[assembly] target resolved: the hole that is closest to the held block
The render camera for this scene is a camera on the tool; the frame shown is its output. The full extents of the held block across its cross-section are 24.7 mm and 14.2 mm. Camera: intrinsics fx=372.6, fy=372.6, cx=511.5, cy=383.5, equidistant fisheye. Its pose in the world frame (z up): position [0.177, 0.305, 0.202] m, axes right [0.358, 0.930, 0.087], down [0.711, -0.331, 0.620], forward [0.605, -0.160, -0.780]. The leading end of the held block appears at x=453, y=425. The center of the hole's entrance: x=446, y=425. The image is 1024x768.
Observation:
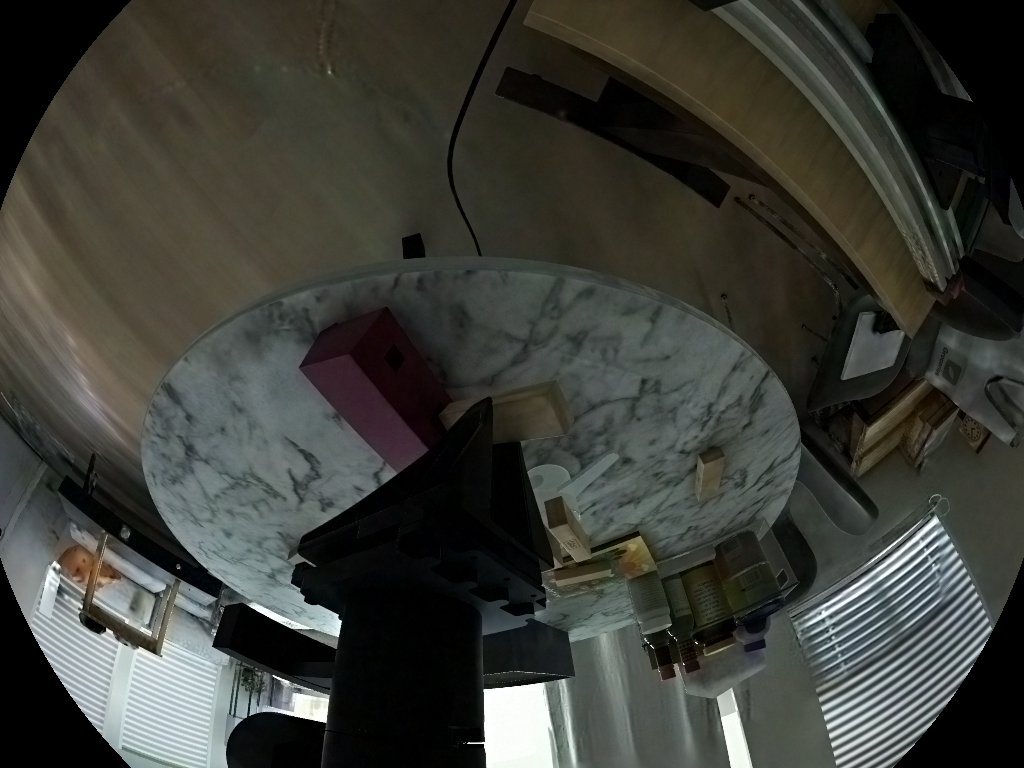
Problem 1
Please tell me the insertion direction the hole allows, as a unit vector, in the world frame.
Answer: [0.04, -0.93, -0.37]
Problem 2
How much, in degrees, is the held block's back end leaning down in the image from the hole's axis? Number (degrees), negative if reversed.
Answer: -4
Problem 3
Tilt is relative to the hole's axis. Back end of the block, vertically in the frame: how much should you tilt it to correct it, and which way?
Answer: 4°, down
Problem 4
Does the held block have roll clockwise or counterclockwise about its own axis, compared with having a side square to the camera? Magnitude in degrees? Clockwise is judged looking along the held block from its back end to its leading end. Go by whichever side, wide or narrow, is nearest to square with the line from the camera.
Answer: 30 deg counterclockwise
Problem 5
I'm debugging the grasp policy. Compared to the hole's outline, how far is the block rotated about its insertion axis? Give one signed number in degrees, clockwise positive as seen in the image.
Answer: 15°
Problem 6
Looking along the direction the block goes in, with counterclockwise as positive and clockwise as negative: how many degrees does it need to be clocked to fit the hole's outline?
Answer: 15°
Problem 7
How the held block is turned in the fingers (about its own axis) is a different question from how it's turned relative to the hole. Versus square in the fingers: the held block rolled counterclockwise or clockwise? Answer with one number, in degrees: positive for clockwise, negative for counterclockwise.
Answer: 13
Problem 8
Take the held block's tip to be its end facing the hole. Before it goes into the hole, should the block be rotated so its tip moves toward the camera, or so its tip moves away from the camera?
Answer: It should be rotated so its tip moves toward the camera.
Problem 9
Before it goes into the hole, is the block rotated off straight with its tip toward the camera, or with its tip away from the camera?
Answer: It's rotated with its tip away from the camera.
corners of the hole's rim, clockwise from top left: x=440, y=401, x=460, y=428, x=452, y=448, x=429, y=421
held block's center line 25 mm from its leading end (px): x=484, y=420
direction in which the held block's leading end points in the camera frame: [-0.79, 0.18, 0.58]
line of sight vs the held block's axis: 44 deg
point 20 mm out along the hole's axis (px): x=472, y=424
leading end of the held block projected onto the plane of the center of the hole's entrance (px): x=446, y=425
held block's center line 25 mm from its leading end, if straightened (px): x=488, y=423
